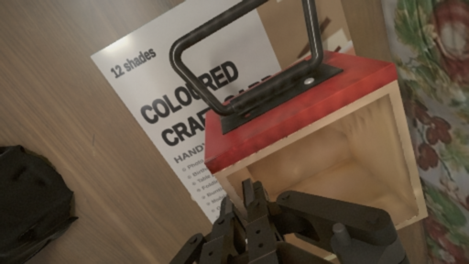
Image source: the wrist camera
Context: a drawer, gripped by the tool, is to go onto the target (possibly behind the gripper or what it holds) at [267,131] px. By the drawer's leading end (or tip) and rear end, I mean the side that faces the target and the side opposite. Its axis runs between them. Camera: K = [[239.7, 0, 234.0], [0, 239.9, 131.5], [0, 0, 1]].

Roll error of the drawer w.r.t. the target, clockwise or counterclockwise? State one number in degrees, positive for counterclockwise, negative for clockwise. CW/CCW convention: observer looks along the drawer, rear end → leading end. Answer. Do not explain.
1
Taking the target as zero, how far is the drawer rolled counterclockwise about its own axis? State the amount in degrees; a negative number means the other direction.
1
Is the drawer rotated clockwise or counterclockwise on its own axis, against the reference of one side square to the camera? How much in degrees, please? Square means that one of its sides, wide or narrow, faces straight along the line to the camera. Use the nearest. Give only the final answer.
clockwise, 9 deg
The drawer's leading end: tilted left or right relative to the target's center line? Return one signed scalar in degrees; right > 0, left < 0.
0
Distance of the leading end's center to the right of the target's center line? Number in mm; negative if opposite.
17.0
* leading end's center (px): (287,135)
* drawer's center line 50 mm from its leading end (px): (306,161)
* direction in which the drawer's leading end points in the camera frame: [-0.10, -0.40, 0.91]
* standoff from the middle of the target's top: 14.6 mm
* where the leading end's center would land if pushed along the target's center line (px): (283,129)
